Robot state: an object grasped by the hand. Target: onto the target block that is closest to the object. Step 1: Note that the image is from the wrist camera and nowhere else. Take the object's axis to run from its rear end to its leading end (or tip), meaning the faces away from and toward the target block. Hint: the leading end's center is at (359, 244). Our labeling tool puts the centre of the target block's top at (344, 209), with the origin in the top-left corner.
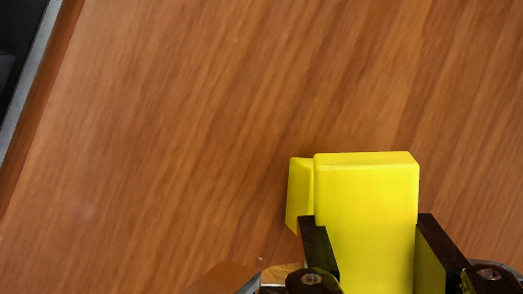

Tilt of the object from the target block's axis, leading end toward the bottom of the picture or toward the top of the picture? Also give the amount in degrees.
up, 6 degrees

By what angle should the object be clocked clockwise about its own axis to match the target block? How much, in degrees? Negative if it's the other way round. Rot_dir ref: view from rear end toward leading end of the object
8

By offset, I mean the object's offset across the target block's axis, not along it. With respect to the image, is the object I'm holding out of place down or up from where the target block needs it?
down

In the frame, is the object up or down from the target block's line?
It's down from the line in the frame.

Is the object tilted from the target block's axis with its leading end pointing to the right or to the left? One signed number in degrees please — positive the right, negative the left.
12

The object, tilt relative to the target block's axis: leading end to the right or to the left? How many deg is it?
right, 12 degrees

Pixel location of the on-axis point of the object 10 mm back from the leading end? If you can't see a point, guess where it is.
(365, 258)

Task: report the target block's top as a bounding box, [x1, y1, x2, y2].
[303, 169, 384, 248]

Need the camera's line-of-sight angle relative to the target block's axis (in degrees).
25 degrees

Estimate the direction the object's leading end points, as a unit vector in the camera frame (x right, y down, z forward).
[-0.01, -0.24, 0.97]

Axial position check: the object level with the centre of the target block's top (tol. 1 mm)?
no

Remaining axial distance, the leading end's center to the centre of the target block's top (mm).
35.7 mm

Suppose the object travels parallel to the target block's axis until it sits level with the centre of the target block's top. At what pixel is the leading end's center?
(323, 215)

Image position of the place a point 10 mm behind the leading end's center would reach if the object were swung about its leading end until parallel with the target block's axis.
(372, 255)
